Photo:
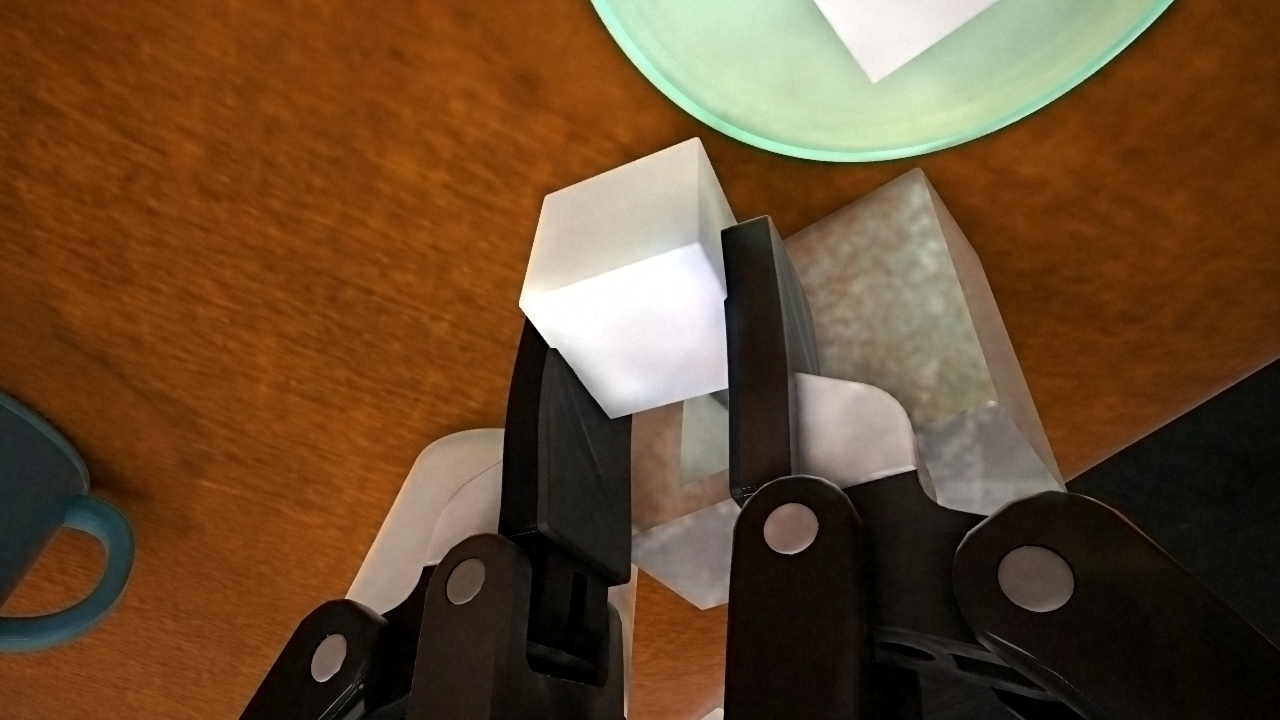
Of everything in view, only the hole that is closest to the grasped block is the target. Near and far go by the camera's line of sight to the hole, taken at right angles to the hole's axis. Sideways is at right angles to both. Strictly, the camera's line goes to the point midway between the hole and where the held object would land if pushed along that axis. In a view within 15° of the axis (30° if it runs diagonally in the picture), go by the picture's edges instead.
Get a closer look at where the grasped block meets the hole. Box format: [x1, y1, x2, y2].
[520, 190, 980, 650]
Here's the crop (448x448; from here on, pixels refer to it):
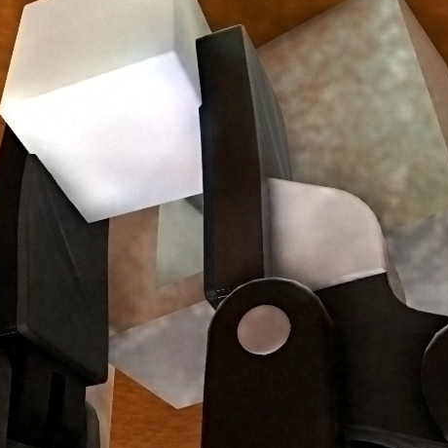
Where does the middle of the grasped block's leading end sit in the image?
(159, 146)
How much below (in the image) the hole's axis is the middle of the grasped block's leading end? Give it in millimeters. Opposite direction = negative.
0
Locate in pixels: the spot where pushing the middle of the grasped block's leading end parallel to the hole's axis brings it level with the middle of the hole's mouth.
(218, 203)
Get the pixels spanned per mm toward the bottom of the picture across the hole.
6.1
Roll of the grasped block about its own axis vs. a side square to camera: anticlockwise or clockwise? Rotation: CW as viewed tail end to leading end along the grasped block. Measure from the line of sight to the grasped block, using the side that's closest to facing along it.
Clockwise
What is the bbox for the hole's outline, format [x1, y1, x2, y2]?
[154, 116, 294, 290]
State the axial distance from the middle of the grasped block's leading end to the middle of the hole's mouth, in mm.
16 mm
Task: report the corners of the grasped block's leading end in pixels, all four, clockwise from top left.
(94, 116), (230, 73), (241, 184), (82, 226)
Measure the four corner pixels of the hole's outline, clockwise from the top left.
(160, 176), (280, 116), (294, 234), (154, 290)
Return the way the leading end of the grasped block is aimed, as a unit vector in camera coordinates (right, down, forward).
[0.42, 0.65, 0.64]
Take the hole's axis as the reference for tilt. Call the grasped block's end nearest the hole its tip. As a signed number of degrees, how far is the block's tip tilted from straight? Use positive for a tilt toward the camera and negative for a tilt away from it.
-8.8°
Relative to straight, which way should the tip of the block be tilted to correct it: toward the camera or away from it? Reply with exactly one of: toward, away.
toward
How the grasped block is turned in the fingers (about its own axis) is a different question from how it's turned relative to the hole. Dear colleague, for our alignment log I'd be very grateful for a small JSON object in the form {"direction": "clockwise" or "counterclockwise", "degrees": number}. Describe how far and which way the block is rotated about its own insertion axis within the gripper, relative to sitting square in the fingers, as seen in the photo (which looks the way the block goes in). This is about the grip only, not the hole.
{"direction": "counterclockwise", "degrees": 2.4}
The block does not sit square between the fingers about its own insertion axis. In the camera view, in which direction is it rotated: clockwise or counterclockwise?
Counterclockwise
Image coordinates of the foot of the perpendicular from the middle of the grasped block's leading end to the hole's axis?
(160, 145)
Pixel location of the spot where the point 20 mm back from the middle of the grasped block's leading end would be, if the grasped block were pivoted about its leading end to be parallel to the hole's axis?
(72, 62)
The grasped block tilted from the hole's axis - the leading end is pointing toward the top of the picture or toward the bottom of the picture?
Down
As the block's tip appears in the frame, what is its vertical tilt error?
Tip tilted down
